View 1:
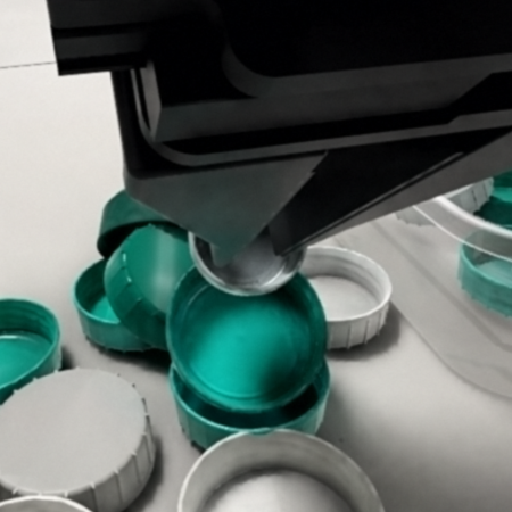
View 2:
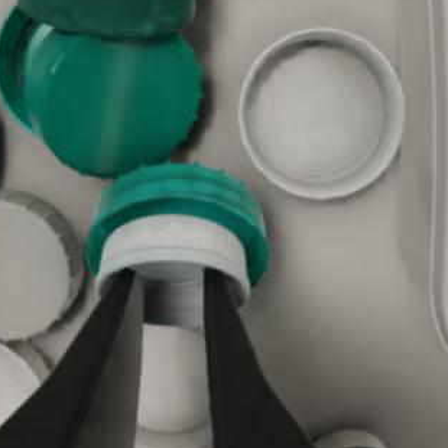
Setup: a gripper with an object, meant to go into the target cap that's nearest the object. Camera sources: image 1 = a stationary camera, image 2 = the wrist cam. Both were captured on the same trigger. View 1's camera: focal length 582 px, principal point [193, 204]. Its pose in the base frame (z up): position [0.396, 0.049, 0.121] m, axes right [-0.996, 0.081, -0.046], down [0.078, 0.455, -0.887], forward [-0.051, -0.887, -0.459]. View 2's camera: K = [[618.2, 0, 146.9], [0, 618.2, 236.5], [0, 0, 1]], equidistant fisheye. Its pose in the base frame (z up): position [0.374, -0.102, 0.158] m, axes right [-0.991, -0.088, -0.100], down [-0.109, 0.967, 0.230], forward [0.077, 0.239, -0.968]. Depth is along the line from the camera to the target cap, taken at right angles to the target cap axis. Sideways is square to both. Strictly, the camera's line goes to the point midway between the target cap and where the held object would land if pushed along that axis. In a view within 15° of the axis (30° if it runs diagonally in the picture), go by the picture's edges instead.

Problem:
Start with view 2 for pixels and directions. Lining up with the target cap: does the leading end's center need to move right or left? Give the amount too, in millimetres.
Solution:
0.6 mm right
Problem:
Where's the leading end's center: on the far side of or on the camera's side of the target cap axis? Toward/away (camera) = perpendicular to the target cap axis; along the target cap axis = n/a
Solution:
camera's side
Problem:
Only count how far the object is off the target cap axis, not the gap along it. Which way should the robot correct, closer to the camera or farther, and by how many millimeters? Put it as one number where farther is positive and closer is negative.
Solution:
+17.6 mm
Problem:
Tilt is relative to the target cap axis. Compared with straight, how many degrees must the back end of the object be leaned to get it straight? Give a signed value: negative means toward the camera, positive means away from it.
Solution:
-9°
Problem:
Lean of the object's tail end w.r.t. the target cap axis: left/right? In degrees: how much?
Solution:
1° right
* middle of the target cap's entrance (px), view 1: [247, 324]
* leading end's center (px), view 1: [241, 243]
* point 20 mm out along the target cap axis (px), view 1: [262, 300]
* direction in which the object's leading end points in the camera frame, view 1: [-0.10, 0.30, 0.95]
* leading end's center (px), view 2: [173, 248]
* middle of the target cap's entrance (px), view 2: [176, 261]
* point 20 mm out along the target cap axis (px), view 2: [172, 339]
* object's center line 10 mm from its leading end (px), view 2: [172, 296]
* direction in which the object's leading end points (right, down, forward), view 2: [0.05, -0.86, 0.51]
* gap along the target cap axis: 10.7 mm
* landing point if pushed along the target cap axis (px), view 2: [176, 206]
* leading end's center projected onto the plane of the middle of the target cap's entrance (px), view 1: [235, 258]
